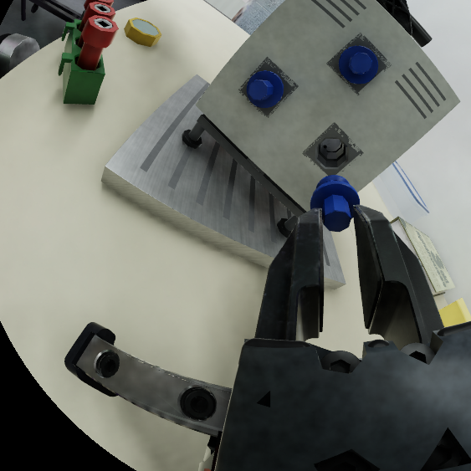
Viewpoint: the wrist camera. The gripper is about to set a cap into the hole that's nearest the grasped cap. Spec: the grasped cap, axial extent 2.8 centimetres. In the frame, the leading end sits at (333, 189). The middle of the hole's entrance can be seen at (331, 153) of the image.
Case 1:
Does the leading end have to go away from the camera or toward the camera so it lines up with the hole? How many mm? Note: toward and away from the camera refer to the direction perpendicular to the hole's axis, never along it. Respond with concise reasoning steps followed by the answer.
Leading end at (333, 189), hole at (331, 153)
Gap along the axis ≈ 32.2 mm
Pushed straight in, it lands at (333, 167)
Its miss has a component of 14.2 px away from the camera
Scale that way ≈ 1.51 px/mm
Offset = 14.2 / 1.51 = 9.4 mm
Final answer: Toward, 9.4 mm
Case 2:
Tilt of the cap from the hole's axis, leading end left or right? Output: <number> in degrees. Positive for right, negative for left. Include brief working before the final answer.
Leading end at (333, 189)
20 mm back along its center line: (335, 211)
If it were straight, that would be at (332, 208)
The difference has a component of 3.2 px right
At about 2.28 px/mm, that's 3.2 / 2.28 = 1.4 mm
Its tail end leans asin(1.4 / 20) = 4° that way, so its leading end points left
Final answer: -4
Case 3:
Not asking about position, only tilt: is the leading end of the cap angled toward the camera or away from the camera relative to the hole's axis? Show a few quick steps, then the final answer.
If it were straight, the cap would be seen about 25° from end-on
It's seen about 29° from end-on
Its tail end leans 29 - 25 = 4° away from the camera, so its leading end points toward the camera
Final answer: Toward
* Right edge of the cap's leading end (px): (349, 188)
